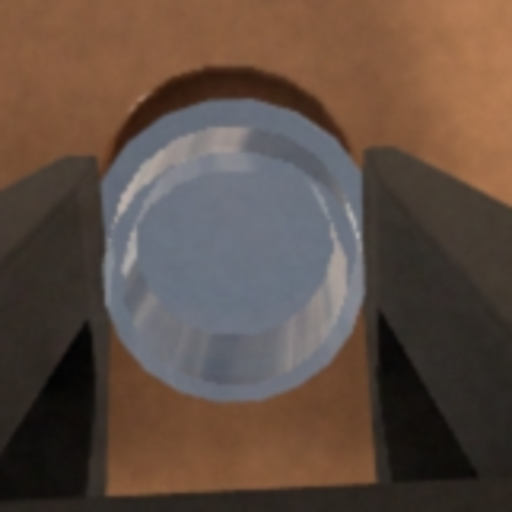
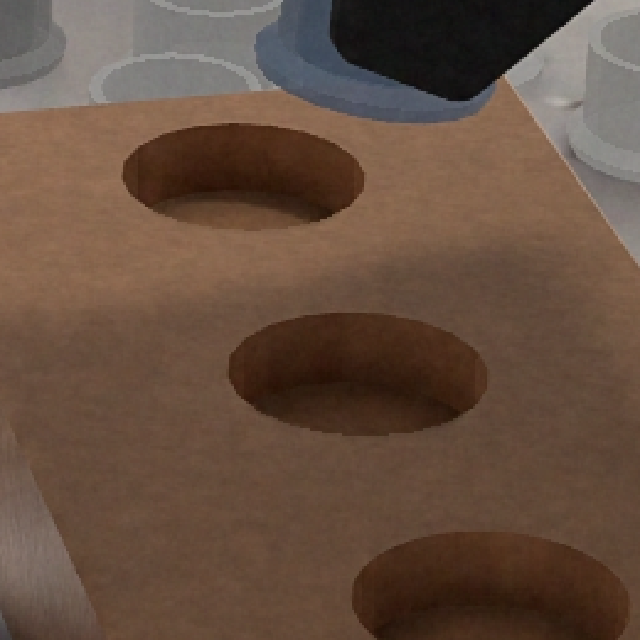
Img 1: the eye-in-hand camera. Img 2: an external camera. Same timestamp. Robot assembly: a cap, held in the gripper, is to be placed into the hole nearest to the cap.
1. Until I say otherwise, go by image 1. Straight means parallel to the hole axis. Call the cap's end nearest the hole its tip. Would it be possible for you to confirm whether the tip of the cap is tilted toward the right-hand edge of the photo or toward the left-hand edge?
It is tilted toward the left-hand edge.
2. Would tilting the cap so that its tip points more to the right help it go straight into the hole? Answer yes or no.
yes
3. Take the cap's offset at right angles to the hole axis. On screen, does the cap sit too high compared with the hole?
No
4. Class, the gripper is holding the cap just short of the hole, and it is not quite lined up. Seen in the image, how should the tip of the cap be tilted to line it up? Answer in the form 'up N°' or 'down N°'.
down 8°
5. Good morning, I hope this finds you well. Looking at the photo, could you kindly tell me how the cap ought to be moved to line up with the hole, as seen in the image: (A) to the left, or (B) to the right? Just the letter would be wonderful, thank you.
A
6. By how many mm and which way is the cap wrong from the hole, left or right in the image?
2 mm right
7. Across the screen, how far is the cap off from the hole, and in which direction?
2 mm to the right
